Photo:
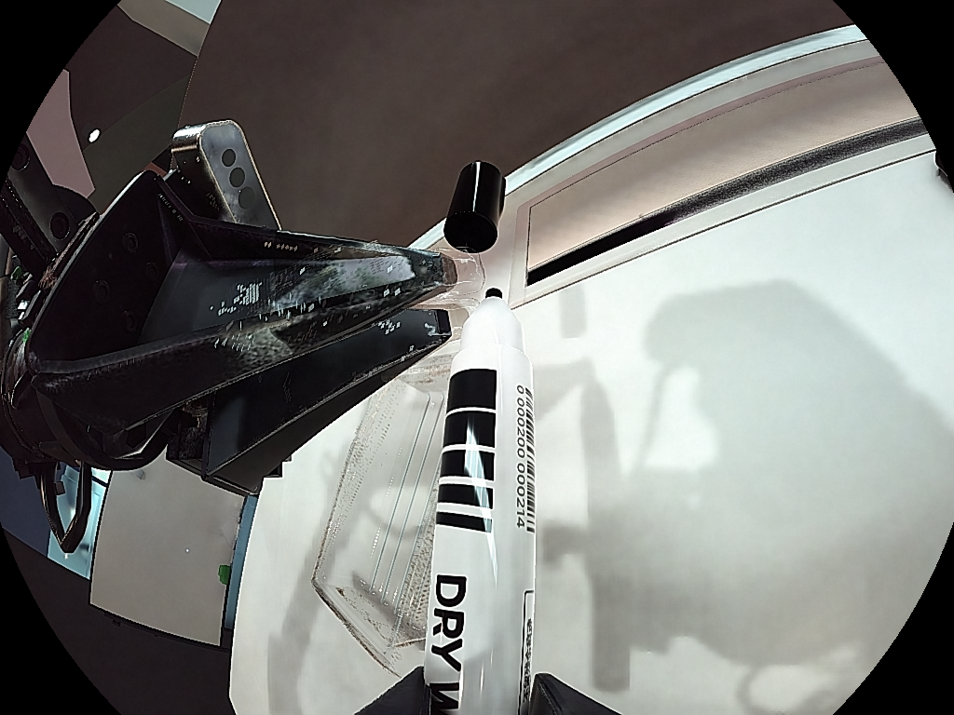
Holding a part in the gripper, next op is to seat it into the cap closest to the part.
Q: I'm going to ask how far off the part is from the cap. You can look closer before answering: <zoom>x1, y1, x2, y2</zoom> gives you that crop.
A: <zoom>350, 140, 620, 410</zoom>
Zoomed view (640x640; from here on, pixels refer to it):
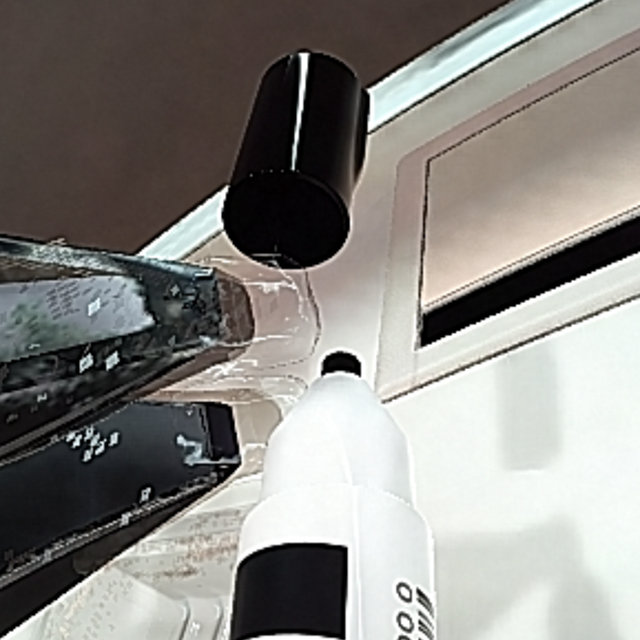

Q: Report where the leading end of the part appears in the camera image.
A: (341, 352)

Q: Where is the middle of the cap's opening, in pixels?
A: (285, 222)

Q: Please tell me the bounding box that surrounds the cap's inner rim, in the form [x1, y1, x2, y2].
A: [227, 175, 343, 265]

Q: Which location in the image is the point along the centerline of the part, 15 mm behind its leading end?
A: (338, 466)

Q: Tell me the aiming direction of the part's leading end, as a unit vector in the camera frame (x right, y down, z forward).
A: [0.05, -0.80, 0.60]

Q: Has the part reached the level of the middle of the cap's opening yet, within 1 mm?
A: no

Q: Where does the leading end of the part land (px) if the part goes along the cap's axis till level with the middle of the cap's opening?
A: (354, 229)

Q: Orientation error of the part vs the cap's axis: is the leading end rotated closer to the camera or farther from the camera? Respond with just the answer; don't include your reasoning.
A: farther

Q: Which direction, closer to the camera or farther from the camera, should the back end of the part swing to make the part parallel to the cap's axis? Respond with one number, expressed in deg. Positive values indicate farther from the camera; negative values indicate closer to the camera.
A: 5.4

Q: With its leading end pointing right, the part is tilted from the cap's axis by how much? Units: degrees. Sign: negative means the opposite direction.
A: -2.6

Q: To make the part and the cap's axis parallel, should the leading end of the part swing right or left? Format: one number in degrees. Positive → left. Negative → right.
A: -2.6
